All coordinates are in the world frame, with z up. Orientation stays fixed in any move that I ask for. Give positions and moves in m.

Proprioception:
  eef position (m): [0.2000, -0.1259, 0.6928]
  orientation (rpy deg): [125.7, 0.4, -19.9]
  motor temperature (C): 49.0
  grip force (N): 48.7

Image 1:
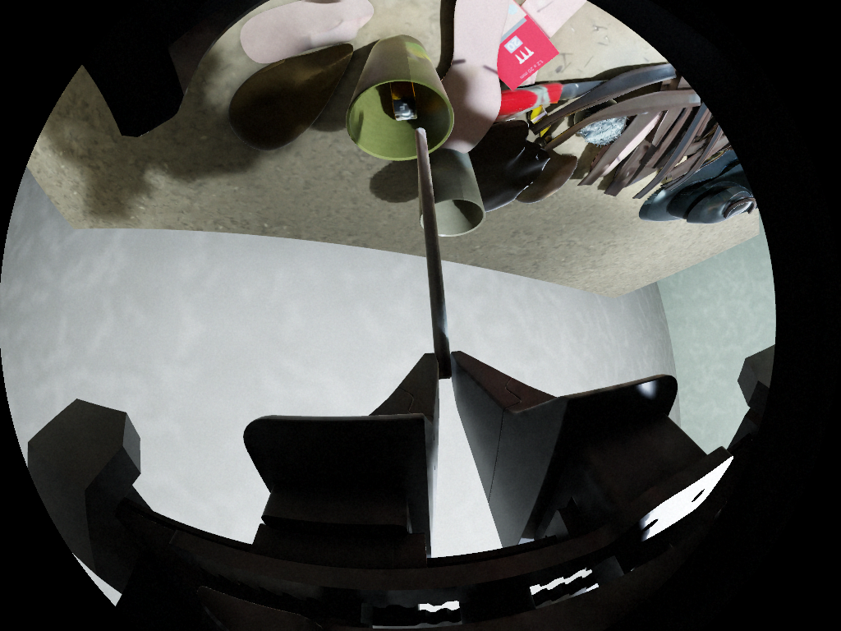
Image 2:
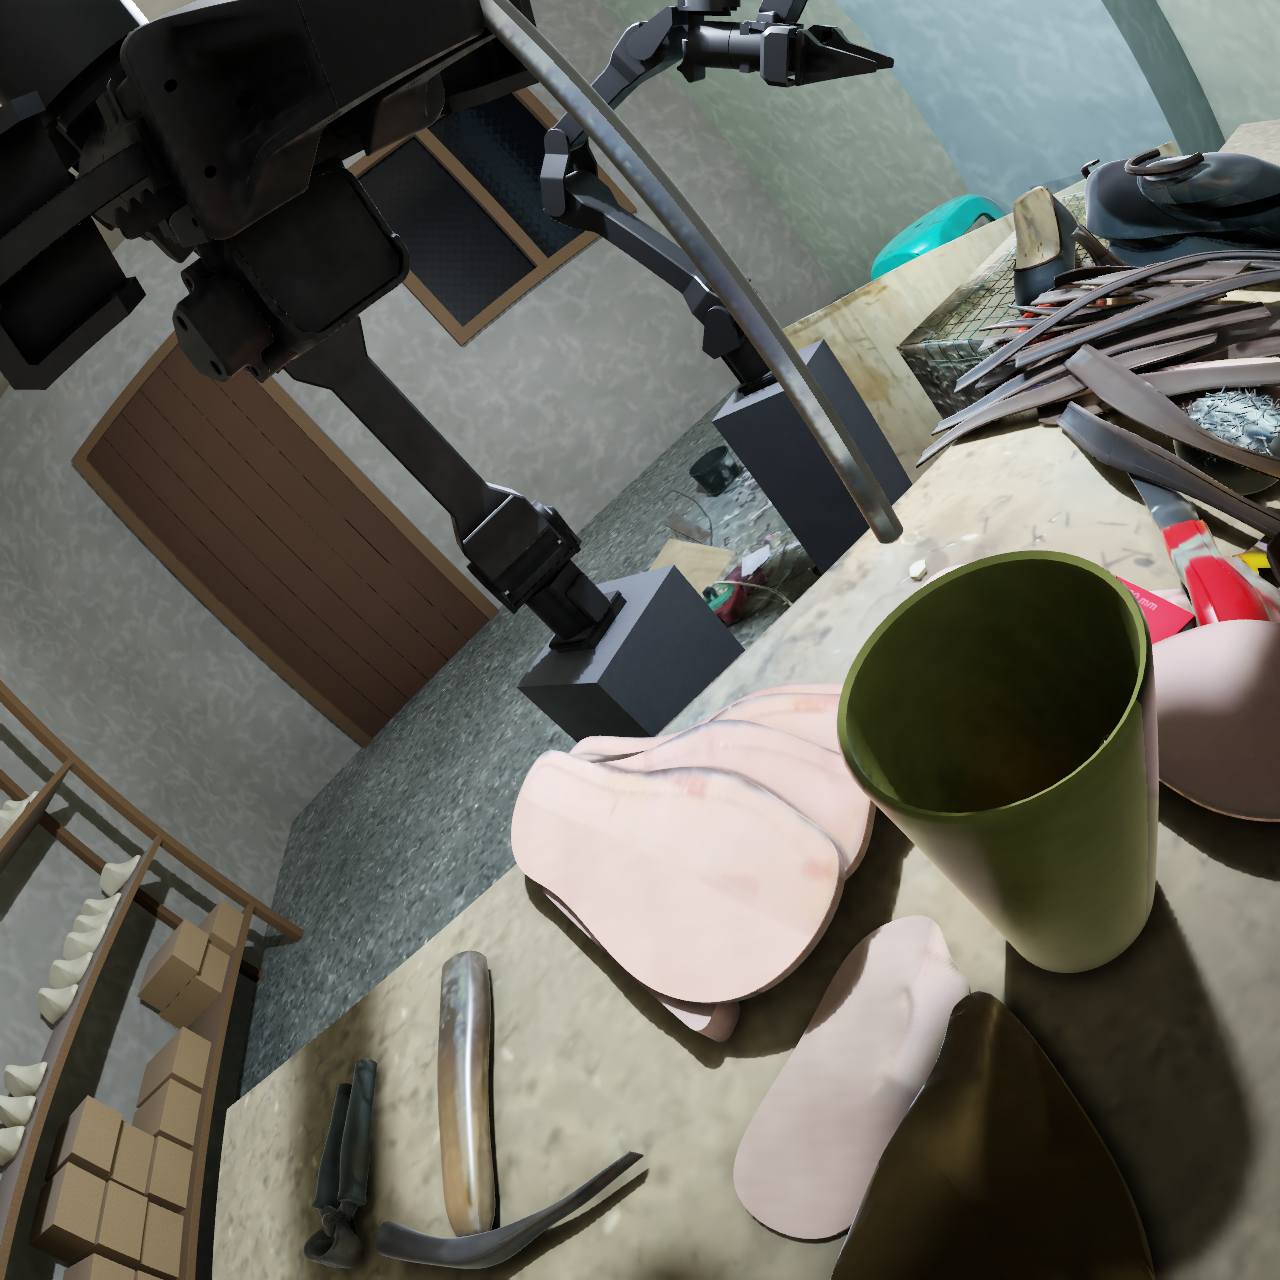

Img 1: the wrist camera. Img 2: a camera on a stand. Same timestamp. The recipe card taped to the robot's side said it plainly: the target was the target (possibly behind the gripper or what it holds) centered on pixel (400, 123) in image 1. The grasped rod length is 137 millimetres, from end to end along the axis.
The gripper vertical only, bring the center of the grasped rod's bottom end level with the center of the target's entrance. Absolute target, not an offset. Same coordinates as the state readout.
[0.2000, -0.1259, 0.6642]

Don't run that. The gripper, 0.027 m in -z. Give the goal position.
[0.2000, -0.1259, 0.6658]
